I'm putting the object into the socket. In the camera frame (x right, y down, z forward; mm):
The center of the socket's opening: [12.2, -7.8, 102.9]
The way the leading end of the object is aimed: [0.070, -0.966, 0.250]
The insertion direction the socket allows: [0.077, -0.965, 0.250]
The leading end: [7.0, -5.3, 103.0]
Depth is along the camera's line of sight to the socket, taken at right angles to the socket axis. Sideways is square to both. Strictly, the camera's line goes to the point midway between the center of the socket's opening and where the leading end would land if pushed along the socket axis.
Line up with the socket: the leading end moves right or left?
right

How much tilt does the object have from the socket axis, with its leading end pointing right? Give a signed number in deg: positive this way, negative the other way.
-0.4

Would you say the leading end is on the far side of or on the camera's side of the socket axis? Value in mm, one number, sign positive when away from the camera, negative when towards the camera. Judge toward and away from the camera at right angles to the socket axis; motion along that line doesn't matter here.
0.4

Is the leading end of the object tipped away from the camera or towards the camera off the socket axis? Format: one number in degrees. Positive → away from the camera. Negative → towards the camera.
0.0
